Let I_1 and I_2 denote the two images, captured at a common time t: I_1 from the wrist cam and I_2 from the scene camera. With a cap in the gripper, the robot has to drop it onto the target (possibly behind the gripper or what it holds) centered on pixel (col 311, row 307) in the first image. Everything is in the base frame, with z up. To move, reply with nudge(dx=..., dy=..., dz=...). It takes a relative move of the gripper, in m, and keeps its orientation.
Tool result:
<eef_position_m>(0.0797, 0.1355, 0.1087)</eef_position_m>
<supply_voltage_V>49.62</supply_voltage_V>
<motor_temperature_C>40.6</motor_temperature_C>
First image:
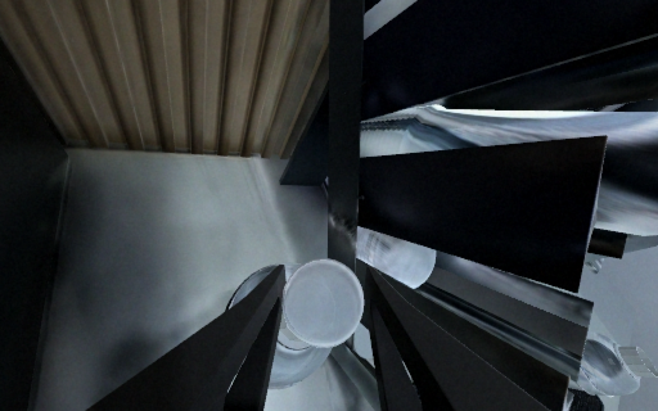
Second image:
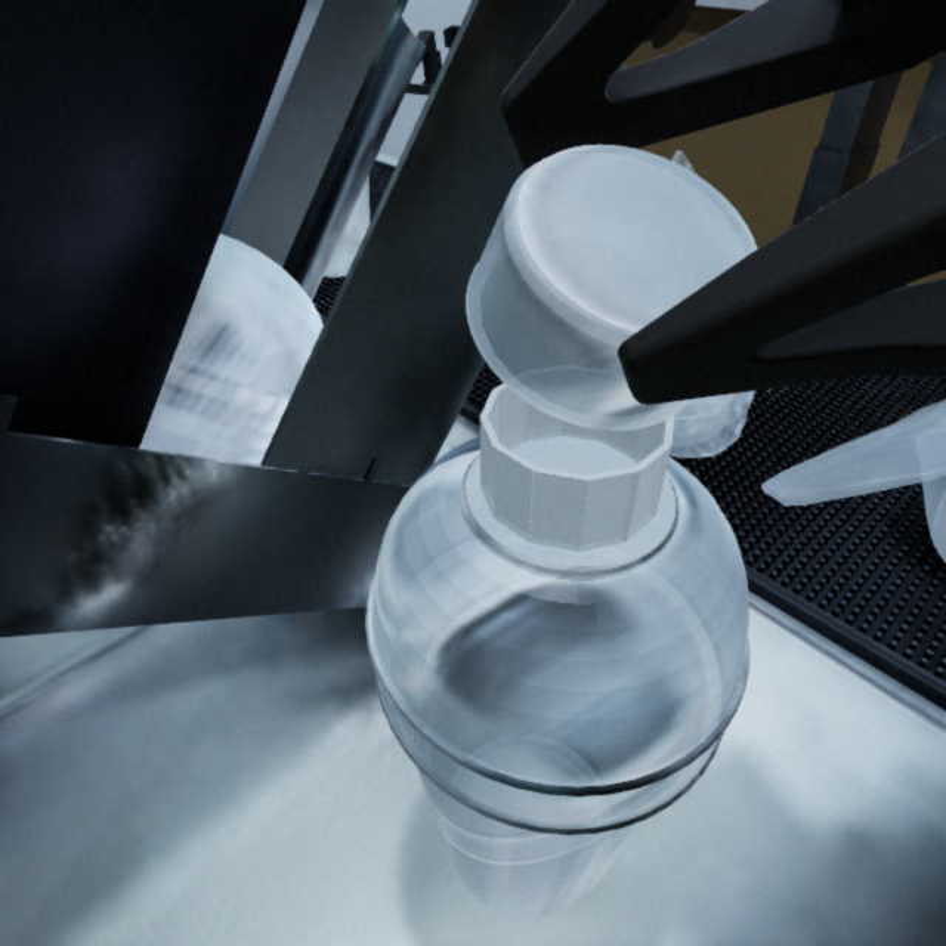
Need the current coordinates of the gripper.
(0.0797, 0.1355, 0.1087)
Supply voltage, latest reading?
49.62 V
